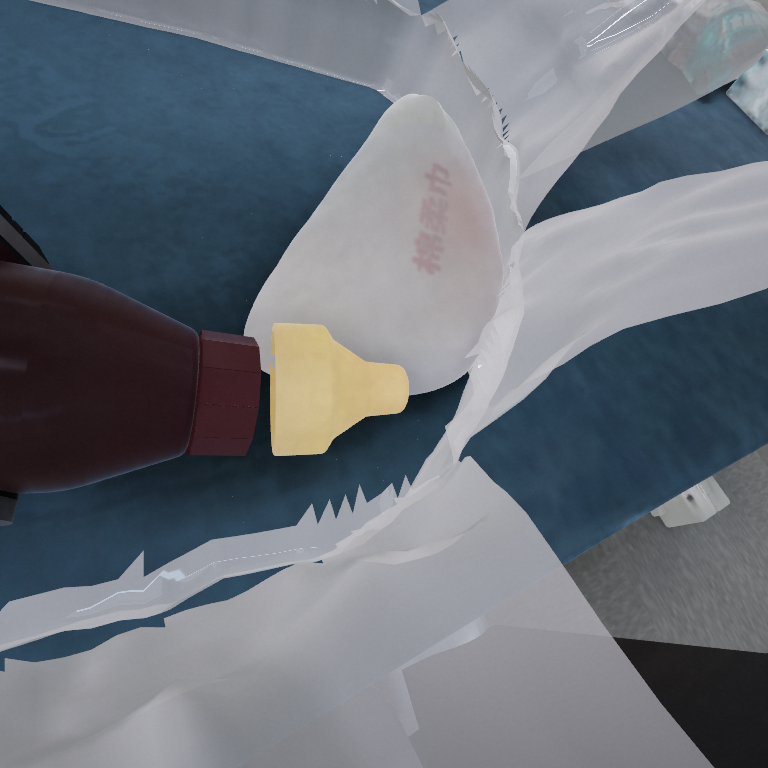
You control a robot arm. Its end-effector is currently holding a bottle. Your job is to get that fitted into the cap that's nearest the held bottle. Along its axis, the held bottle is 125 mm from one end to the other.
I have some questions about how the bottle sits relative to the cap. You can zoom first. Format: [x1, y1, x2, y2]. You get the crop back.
[0, 220, 410, 630]
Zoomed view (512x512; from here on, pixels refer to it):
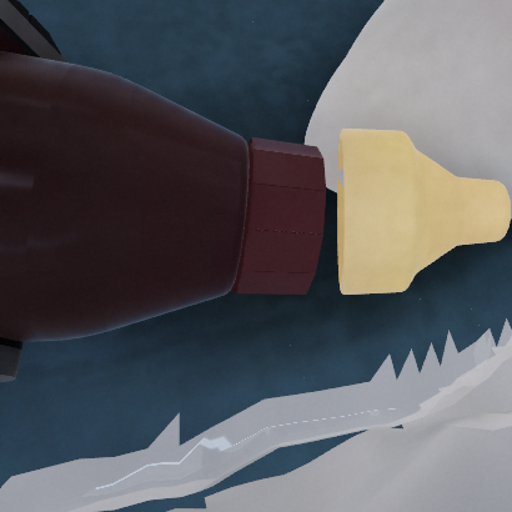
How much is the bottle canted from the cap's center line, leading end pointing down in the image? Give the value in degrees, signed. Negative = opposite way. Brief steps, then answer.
Leading end at (307, 220)
50 mm back along its center line: (57, 200)
If it were straight, that would be at (71, 222)
The difference has a component of 21.8 px up in the image
At about 4.68 px/mm, that's 21.8 / 4.68 = 4.7 mm
Its rear end leans asin(4.7 / 50) = 5° that way, so its leading end points down in the image
Answer: 5
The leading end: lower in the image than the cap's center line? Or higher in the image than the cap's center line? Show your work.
Leading end at (307, 220), cap at (340, 211)
Gap along the axis ≈ 8.1 mm
Pushed straight in, it lands at (341, 220)
Its miss has a component of 9.2 px down in the image
Scale that way ≈ 3.88 px/mm
Offset = 9.2 / 3.88 = 2.4 mm
Answer: lower
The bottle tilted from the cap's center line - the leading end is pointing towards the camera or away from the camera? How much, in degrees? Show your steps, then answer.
If it were straight, the bottle would be seen about 91° from end-on
It's seen about 79° from end-on
Its rear end leans 91 - 79 = 12° towards the camera, so its leading end points away from the camera
Answer: away, 12°
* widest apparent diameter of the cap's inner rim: 149 px
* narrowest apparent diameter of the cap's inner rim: 7 px
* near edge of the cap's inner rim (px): (344, 210)
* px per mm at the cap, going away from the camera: 0.2
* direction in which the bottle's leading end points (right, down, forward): [0.87, 0.10, 0.48]
